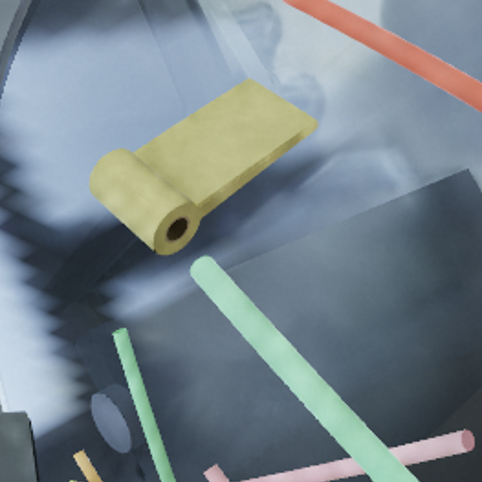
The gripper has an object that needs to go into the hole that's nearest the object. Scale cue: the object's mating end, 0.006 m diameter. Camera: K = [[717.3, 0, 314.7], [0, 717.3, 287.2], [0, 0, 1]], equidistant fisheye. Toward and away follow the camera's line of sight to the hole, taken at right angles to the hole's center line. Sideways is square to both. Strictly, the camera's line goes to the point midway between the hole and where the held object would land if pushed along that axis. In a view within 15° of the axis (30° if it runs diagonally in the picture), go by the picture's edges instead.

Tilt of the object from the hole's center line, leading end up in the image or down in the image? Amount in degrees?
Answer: Up, 6.0°

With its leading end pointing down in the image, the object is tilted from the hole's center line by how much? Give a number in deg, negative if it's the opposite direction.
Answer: -6.0

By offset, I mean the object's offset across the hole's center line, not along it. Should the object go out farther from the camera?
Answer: Yes

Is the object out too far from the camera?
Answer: No

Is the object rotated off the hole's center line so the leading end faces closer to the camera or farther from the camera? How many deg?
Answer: Farther, 6.4°

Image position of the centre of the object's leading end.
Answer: (201, 266)

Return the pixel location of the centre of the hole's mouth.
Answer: (177, 229)

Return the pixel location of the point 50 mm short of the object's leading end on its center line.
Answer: (347, 428)

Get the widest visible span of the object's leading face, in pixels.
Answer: 27 px

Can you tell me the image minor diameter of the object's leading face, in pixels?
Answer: 16 px

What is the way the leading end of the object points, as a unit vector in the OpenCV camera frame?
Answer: [-0.62, -0.61, 0.49]

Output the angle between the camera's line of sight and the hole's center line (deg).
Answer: 56.0°

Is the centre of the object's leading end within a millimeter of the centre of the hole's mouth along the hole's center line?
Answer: No

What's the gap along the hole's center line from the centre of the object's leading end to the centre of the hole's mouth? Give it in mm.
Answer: 18 mm

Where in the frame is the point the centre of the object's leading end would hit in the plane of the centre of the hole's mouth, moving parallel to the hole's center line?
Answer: (151, 223)

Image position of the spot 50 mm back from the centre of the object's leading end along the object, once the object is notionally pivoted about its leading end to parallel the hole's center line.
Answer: (372, 412)
